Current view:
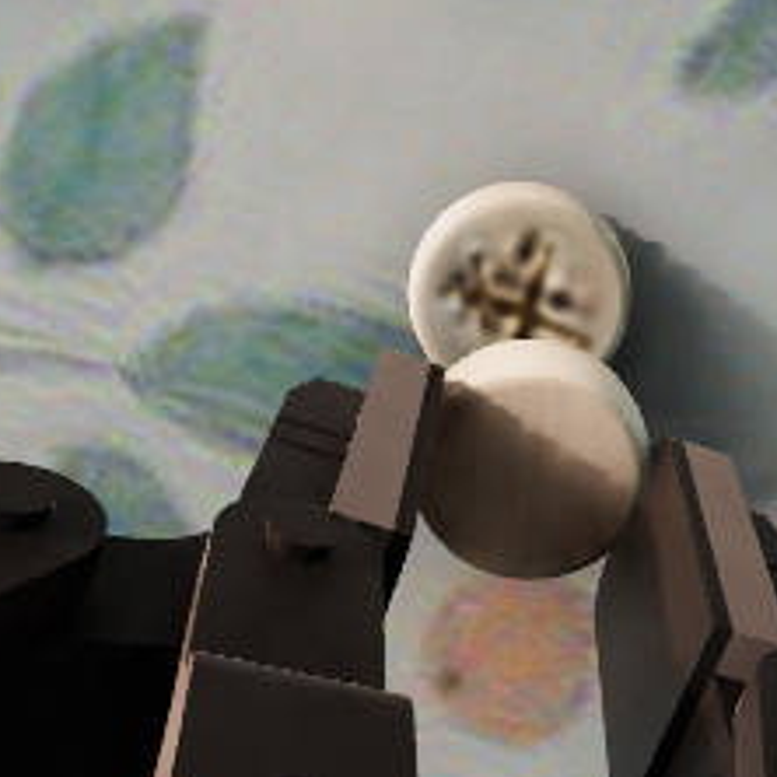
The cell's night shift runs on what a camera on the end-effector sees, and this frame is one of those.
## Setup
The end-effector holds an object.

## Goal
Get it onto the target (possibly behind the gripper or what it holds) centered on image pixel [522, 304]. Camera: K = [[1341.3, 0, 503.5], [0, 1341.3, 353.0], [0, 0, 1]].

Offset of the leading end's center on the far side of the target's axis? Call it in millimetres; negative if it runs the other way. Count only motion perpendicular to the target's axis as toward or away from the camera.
13.5
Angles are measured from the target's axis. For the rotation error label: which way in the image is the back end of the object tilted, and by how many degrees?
Left, 4°
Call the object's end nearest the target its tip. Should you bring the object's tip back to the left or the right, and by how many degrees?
The left, 4°
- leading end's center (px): (529, 439)
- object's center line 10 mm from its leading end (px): (529, 482)
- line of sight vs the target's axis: 14°
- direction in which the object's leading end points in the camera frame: [0.01, -0.37, 0.93]
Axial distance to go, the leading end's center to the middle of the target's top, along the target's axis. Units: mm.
Unclear from nearly end-on: roughly 0 to 15 mm. A side view would settle it.
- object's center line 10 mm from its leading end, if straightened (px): (534, 471)
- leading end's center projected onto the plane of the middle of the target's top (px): (526, 423)
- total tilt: 7°
